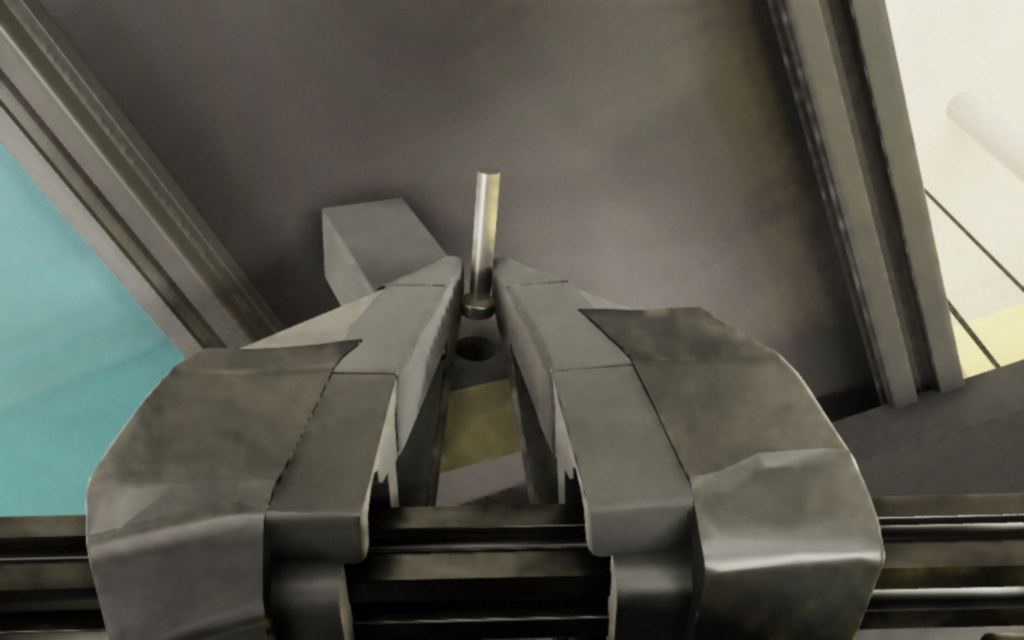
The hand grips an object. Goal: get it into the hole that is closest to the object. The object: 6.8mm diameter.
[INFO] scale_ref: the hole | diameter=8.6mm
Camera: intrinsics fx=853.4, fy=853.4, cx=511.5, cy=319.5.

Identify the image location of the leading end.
x=477, y=312

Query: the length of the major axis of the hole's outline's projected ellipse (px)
42 px

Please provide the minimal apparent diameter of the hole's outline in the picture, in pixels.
25 px

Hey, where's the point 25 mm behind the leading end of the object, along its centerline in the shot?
x=485, y=190

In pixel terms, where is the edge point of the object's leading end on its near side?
x=476, y=321

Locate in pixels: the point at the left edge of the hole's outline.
x=453, y=346

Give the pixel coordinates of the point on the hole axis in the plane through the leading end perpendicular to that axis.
x=478, y=305

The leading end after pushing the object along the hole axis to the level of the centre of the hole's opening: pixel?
x=473, y=356

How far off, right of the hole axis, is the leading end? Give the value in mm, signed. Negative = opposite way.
-0.1

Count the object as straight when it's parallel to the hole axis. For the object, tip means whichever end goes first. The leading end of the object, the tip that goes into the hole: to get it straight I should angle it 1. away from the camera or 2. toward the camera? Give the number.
1

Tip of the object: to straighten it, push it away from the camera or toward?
Away

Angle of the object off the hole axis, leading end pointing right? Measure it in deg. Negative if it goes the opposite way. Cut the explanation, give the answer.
0

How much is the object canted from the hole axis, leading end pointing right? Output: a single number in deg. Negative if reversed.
0

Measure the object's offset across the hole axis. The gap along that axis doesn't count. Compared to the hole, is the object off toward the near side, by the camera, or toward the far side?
Toward the near side, 2.7 mm.
